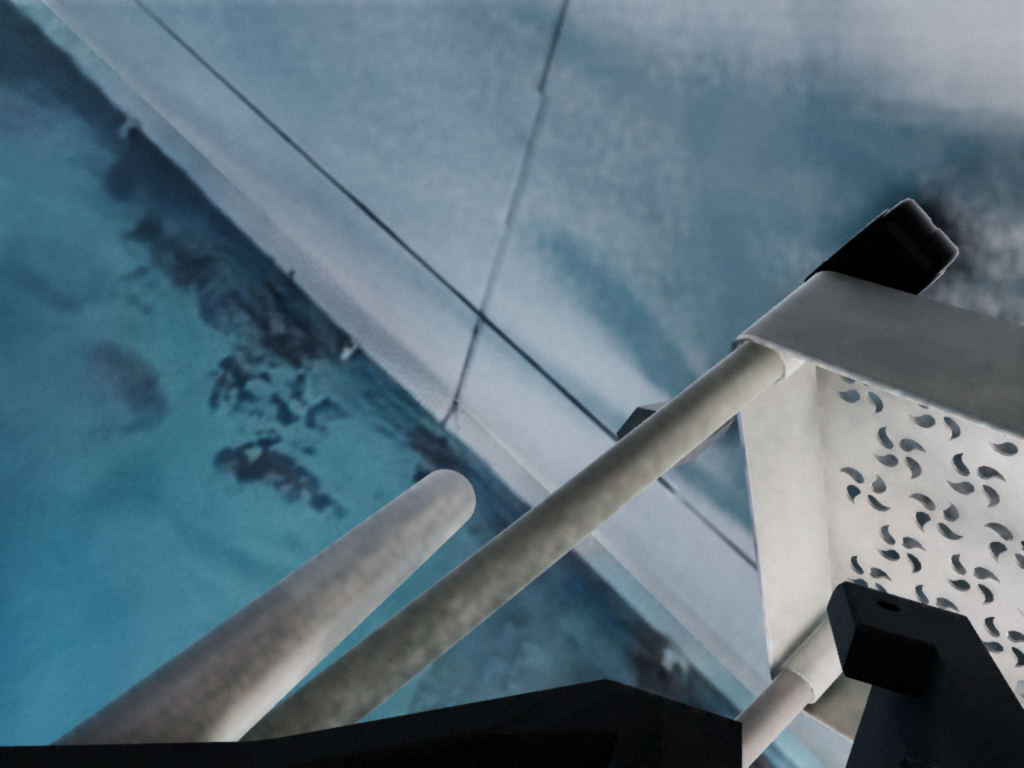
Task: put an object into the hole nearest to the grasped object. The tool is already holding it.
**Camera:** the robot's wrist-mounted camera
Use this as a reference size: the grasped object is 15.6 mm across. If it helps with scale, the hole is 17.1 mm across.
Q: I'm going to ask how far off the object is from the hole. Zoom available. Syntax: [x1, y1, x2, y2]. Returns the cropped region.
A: [310, 210, 770, 670]
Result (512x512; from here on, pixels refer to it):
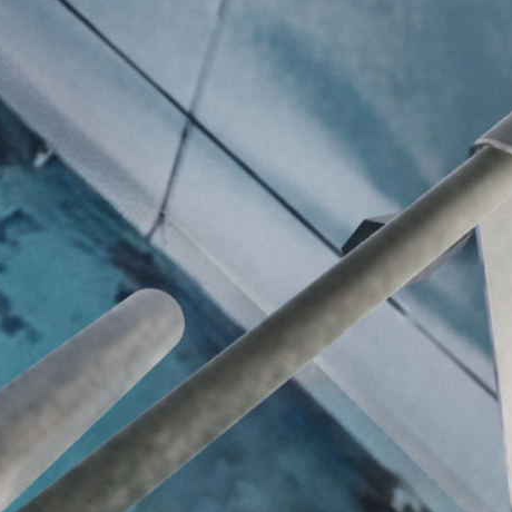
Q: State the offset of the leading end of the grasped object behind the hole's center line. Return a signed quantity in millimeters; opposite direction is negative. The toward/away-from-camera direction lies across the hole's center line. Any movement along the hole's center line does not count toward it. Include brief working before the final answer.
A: Leading end at (152, 321), hole at (376, 256)
Gap along the axis ≈ 168.5 mm
Pushed straight in, it lands at (376, 255)
Its miss has a component of 0.4 px away from the viewer
Scale that way ≈ 2.67 px/mm
Offset = 0.4 / 2.67 = 0.1 mm
Final answer: 0.1
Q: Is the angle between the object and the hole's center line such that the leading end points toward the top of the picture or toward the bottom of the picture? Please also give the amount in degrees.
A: up, 8 degrees
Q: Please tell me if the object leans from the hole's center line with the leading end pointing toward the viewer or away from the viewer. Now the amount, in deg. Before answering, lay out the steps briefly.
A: Leading end at (152, 321)
50 mm back along its center line: (80, 380)
If it were straight, that would be at (31, 356)
The difference has a component of 36.5 px toward the viewer
At about 4.31 px/mm, that's 36.5 / 4.31 = 8.5 mm
Its back end leans asin(8.5 / 50) = 10° that way, so its leading end points away from the viewer
Final answer: away, 10 degrees
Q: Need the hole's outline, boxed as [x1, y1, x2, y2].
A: [354, 232, 400, 279]
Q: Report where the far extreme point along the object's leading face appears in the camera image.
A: (122, 330)
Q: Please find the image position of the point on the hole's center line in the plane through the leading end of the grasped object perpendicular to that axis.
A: (153, 321)
